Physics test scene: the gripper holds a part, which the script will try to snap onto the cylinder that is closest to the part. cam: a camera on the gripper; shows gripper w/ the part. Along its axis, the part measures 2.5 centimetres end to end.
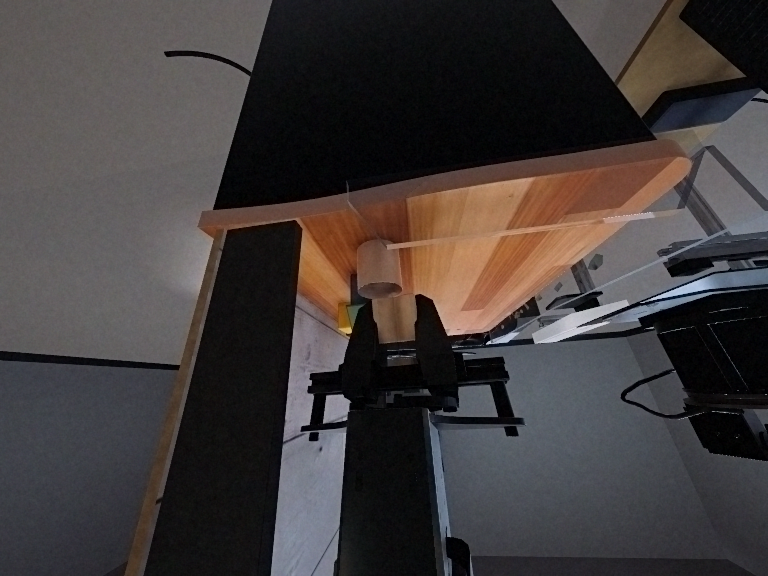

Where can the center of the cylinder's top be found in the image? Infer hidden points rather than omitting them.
(380, 291)
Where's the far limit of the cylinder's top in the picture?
(381, 299)
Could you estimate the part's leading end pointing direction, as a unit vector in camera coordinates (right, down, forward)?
[-0.10, -0.97, 0.23]
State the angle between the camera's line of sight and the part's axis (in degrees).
80°
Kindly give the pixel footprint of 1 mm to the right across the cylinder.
1.6
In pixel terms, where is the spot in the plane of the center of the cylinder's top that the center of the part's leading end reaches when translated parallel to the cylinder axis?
(394, 286)
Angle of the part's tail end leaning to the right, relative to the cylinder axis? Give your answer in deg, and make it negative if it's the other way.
2
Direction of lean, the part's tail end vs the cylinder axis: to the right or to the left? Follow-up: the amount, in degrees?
Right, 2°
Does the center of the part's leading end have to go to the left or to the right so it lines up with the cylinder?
Left
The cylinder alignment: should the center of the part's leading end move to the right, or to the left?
Left
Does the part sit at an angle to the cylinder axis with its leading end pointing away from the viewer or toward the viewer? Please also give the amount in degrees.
Toward, 10°
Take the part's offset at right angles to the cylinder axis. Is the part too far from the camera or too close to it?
Too close to the camera, by 7 mm.
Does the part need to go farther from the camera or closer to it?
Farther from the camera, by 7 mm.
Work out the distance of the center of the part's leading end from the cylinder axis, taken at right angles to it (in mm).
11 mm
